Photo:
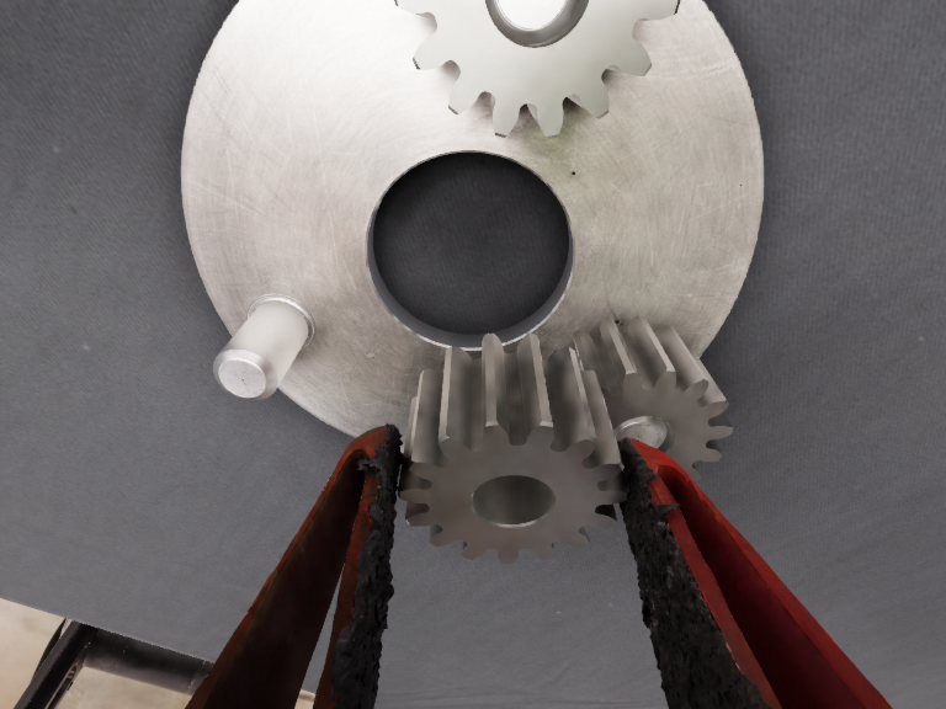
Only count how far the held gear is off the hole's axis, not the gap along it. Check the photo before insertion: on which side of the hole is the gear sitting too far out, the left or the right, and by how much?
The right, 8 mm
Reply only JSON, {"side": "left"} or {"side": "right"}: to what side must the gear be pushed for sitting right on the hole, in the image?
{"side": "left"}
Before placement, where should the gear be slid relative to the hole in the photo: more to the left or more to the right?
It should be slid more to the left.
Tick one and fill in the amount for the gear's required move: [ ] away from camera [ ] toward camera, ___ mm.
Toward camera, 24 mm
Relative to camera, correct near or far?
Near
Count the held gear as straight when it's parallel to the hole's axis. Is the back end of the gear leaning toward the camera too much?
No
